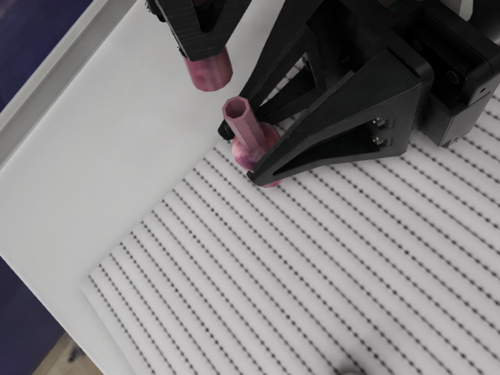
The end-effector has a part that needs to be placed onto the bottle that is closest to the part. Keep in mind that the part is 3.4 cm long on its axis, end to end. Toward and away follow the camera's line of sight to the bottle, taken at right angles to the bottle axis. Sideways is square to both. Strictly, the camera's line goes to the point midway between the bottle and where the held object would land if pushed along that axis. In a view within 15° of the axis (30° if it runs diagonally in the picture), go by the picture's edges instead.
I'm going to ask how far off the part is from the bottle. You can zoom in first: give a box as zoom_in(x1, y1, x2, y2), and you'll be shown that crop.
zoom_in(170, 30, 280, 140)
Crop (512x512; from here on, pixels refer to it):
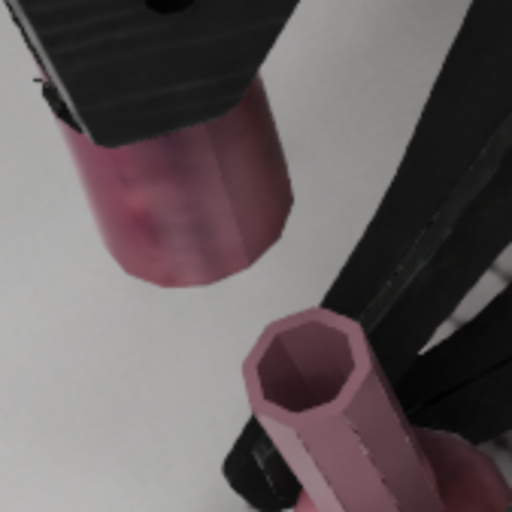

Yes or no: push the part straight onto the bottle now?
No. Tilt the part's top 9° left, pivoting on its leading end. Shift the part 1.3 mm right and 7.2 mm toward the camera. Then slide it straight on.

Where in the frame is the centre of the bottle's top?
[305, 365]

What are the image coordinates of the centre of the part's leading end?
[199, 216]

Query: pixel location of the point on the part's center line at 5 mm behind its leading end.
[184, 173]

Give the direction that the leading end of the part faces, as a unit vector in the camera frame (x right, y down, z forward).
[0.13, 0.41, 0.90]

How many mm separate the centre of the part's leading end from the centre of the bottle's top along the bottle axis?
15.4 mm

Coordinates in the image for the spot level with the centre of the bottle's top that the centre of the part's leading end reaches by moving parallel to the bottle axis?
[260, 317]
